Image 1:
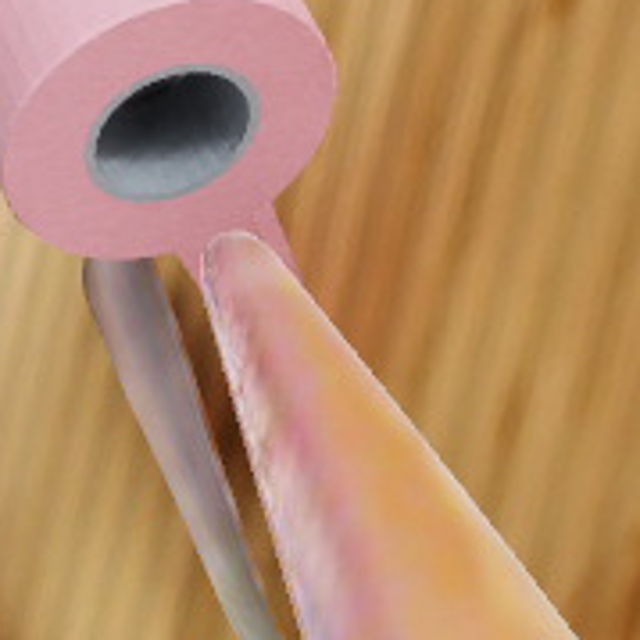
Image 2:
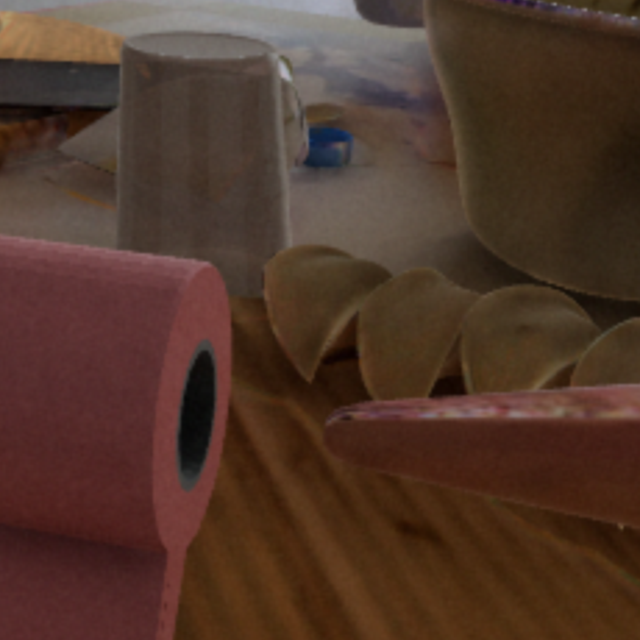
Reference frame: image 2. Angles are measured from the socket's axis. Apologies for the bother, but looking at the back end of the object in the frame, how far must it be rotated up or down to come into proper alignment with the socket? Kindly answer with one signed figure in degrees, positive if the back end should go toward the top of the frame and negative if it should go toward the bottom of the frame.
-5°
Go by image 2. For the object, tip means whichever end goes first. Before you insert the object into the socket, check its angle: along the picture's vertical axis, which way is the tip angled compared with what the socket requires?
Down
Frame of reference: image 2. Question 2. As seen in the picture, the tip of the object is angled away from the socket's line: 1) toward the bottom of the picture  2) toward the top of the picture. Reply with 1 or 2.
1
